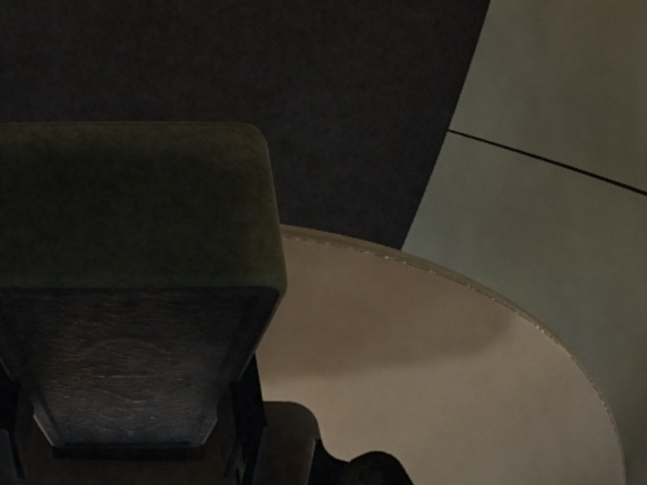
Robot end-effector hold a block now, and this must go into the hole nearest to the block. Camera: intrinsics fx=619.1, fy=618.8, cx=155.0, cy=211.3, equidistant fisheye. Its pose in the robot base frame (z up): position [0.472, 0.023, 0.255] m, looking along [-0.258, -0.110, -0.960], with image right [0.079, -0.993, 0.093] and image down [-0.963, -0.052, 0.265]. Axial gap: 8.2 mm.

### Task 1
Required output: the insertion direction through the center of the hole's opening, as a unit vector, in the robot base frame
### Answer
[-0.90, 0.00, -0.43]
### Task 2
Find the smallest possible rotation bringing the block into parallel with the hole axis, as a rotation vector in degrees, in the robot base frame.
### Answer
[2, 17, -4]
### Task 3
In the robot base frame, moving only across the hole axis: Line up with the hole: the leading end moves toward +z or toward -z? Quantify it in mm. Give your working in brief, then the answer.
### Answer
Move to the right ≈ 0.3 mm, along [-0.06, -0.99, 0.13]
Move further from the camera ≈ -0.1 mm, along [0.42, -0.15, -0.89]
z: 0.3 × 0.13 + -0.1 × -0.89 = 0.1 mm
Answer: +z, 0.1 mm
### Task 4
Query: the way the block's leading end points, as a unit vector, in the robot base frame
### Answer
[-0.74, -0.08, -0.67]
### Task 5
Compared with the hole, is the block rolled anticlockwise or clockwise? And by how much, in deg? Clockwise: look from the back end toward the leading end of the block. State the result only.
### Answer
0°
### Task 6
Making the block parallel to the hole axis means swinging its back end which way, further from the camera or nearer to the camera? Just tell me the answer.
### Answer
further
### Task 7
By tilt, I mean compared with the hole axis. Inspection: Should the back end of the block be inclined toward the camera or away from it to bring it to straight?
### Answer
The back end should be inclined 18° away from the camera.
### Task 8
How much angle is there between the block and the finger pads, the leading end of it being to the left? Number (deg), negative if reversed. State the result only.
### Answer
-1
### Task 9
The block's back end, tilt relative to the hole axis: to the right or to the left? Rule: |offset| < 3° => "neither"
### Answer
neither
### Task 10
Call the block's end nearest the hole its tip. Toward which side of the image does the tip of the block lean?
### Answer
Right
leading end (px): (127, 405)
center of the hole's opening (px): (126, 417)
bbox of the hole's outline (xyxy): [47, 375, 205, 460]
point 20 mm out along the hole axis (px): (130, 386)
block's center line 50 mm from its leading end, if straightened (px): (141, 311)
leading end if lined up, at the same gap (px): (128, 405)
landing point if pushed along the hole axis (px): (125, 417)
